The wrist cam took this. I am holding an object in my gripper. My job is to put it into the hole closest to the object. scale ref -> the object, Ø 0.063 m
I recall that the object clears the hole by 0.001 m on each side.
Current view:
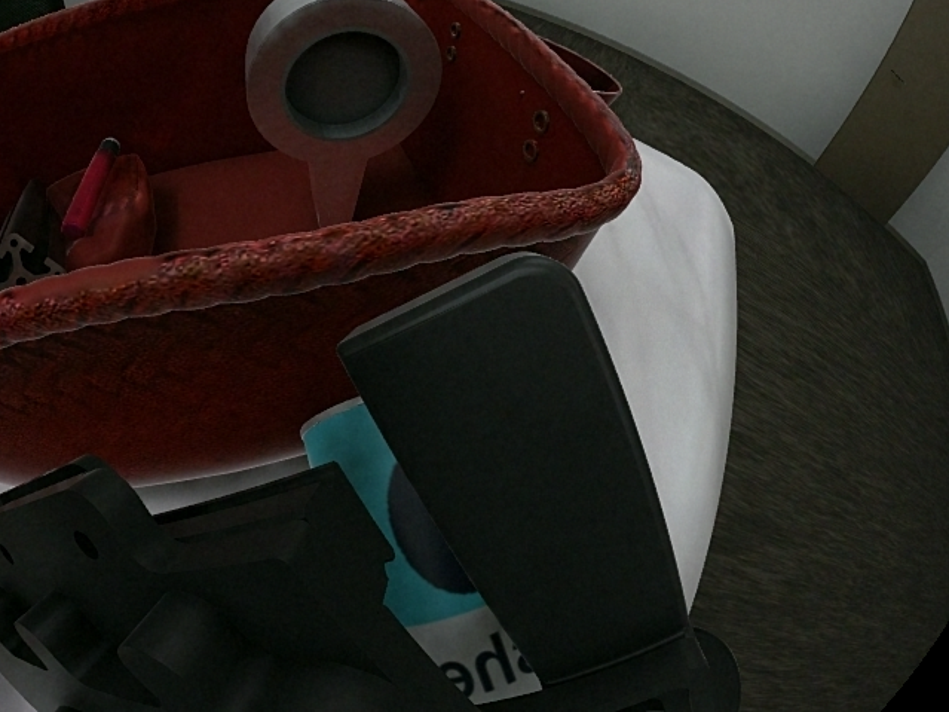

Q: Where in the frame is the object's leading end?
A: (391, 410)
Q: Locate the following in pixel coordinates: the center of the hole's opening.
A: (347, 88)
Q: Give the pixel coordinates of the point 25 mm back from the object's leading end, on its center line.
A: (414, 480)
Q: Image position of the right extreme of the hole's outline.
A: (406, 70)
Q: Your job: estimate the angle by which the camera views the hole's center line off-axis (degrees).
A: 31
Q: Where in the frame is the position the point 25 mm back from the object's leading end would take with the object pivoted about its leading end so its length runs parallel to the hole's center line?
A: (414, 480)
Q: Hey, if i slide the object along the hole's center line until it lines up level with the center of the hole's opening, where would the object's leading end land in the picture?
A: (312, 131)
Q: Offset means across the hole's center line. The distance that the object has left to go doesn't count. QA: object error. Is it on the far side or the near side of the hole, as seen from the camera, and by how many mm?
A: Far side, 20.0 mm
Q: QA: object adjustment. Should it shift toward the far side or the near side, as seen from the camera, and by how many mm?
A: Near side, 20.0 mm
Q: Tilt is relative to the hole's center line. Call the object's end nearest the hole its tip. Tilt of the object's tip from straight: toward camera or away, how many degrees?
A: Toward, 5°
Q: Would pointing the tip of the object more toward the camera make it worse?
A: Yes
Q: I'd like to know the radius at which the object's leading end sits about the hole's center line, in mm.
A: 32.2
